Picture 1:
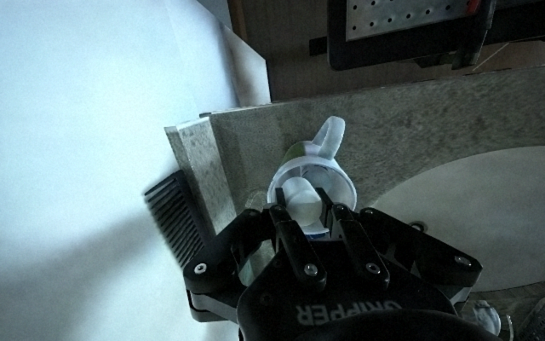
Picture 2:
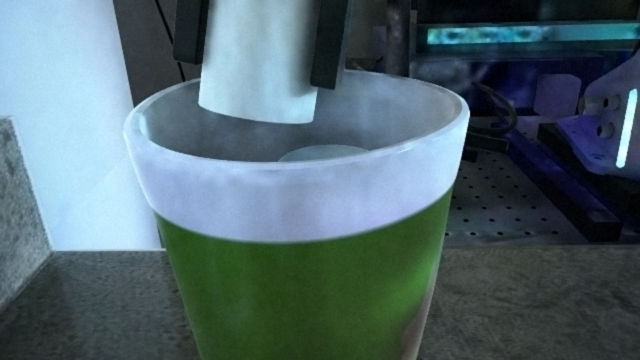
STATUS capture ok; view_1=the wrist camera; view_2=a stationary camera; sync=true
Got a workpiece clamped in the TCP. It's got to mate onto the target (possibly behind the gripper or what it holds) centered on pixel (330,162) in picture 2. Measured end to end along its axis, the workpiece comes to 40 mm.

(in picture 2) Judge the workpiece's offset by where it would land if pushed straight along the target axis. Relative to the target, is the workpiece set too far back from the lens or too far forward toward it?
Too far back from the lens, 3.4 mm.

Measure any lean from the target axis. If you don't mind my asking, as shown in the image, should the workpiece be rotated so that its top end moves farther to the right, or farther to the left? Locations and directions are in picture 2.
Its top end should move 11° farther to the left.

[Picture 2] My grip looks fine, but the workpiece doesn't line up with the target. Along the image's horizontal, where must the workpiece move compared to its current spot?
To the right of it.

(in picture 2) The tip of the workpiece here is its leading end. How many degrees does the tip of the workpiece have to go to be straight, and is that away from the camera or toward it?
9°, away from the camera
